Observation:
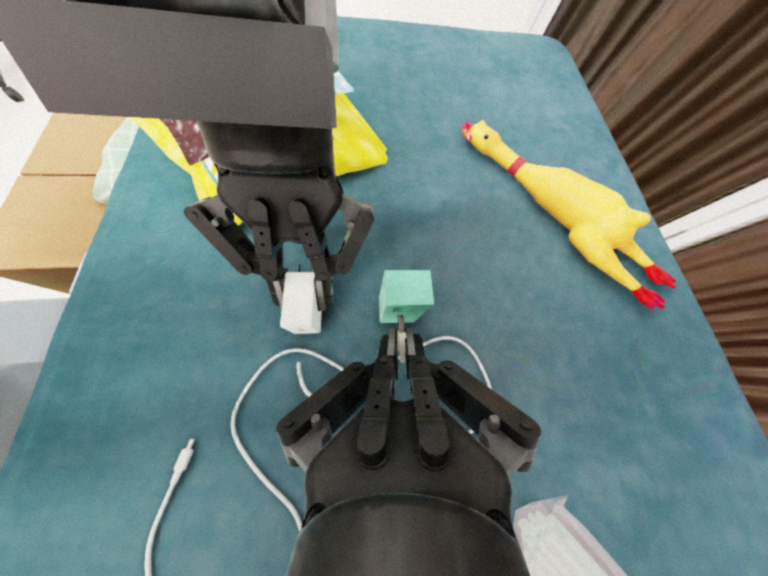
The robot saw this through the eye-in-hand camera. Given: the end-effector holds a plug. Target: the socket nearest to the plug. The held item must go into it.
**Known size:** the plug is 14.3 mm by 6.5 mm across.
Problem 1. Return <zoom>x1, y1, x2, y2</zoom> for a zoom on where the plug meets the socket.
<zoom>350, 280, 450, 380</zoom>
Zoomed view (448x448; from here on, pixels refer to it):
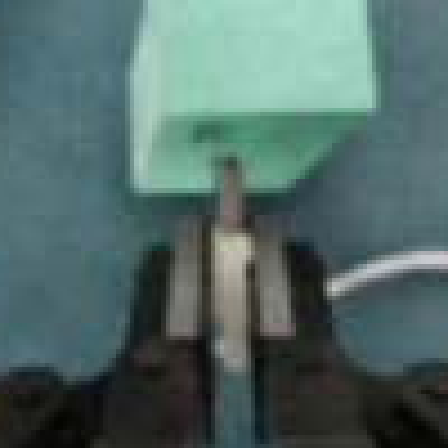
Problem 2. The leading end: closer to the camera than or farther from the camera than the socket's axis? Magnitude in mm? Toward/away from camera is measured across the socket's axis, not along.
Can't tell exactly from this view: probably between 6.0 mm closer and 9.0 mm farther. I'd look again from closer, or from another side.
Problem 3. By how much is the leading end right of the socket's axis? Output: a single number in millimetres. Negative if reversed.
1.7
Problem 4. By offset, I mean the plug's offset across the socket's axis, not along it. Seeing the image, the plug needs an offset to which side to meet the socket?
The left
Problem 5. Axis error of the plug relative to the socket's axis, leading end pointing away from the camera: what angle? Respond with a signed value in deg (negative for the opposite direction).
-20
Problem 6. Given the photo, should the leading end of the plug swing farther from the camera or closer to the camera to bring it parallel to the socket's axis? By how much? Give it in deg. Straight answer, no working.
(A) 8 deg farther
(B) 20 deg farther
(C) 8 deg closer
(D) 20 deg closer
B
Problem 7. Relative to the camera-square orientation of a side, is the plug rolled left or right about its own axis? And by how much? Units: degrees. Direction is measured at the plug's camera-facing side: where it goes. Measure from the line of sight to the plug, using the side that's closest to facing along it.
Right, 5 deg
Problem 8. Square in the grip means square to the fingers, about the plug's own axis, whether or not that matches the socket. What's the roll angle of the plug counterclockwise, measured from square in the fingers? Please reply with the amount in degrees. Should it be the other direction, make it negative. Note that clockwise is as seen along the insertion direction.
-6
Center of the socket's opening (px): [215, 132]
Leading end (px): [226, 162]
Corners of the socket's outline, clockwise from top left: [198, 121], [245, 120], [231, 141], [187, 142]
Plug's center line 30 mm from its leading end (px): [233, 328]
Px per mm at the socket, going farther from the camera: 1.3
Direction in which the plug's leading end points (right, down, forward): [-0.04, -1.00, -0.03]
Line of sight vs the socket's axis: 77 deg
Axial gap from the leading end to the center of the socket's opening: 6.2 mm
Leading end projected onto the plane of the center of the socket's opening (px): [224, 128]
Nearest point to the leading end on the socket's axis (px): [217, 165]
